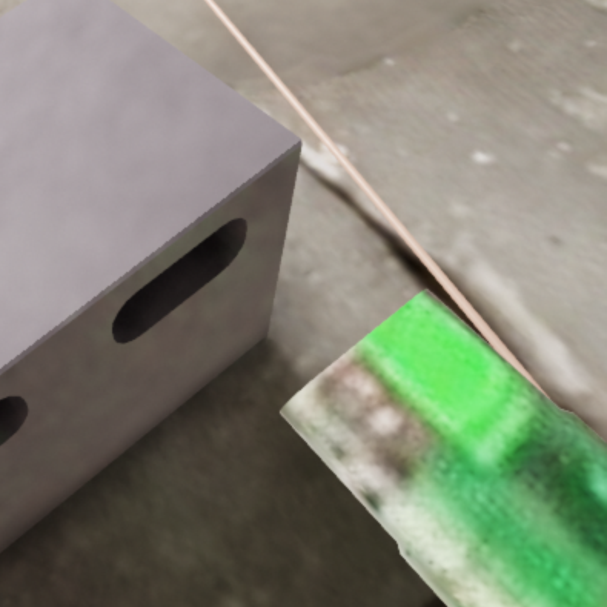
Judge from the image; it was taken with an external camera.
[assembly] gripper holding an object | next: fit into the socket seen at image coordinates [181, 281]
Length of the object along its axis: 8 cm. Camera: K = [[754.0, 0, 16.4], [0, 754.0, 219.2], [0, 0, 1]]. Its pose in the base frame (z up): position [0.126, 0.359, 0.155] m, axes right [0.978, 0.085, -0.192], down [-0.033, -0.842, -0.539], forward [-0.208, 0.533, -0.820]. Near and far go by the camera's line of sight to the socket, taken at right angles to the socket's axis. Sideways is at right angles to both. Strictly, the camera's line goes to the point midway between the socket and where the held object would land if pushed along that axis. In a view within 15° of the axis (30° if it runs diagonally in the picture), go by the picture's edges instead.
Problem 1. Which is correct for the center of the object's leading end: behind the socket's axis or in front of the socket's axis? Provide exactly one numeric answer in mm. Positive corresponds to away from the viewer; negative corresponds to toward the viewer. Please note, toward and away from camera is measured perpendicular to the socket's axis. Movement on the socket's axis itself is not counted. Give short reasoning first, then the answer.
Leading end at (352, 350), socket at (181, 281)
Gap along the axis ≈ 25.5 mm
Pushed straight in, it lands at (196, 213)
Its miss has a component of 36.5 px toward the viewer
Scale that way ≈ 2.73 px/mm
Offset = 36.5 / 2.73 = 13.4 mm
Answer: -13.4

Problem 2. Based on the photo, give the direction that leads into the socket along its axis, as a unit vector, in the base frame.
[-0.65, 0.76, 0.00]

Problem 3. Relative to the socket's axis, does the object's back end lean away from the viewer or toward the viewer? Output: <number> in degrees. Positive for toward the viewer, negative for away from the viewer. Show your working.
If it were straight, the object would be seen about 81° from end-on
It's seen about 87° from end-on
Its back end leans 87 - 81 = 6° away from the viewer, so its leading end points toward the viewer
Answer: -6

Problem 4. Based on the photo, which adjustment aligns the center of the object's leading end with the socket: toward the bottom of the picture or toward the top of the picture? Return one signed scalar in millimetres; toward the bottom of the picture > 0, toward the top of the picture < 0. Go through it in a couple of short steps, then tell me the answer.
Leading end at (352, 350), socket at (181, 281)
Gap along the axis ≈ 25.5 mm
Pushed straight in, it lands at (196, 213)
Its miss has a component of 60.8 px toward the top of the picture
Scale that way ≈ 7.18 px/mm
Offset = 60.8 / 7.18 = 8.5 mm
Answer: 8.5

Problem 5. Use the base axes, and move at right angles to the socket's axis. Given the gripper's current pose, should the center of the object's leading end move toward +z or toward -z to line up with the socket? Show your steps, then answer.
Move toward the bottom of the picture ≈ 8.5 mm, along [-0.71, -0.60, -0.36]
Move away from the viewer ≈ 13.4 mm, along [0.28, 0.24, -0.93]
z: 8.5 × -0.36 + 13.4 × -0.93 = -15.5 mm
Answer: -z

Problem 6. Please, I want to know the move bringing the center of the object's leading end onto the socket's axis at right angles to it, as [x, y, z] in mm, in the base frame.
[-2.3, -2.0, -15.5]

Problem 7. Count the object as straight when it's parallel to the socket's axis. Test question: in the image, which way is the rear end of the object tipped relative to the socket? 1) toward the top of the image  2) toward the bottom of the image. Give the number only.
2

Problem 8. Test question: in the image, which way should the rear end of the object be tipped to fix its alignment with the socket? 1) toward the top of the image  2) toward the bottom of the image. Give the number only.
1

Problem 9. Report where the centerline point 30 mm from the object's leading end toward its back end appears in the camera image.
(591, 588)

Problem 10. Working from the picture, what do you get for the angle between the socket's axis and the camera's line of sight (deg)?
69°

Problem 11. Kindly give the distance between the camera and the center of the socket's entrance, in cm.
11.5 cm

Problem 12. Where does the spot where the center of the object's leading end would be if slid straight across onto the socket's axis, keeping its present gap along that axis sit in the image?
(315, 411)
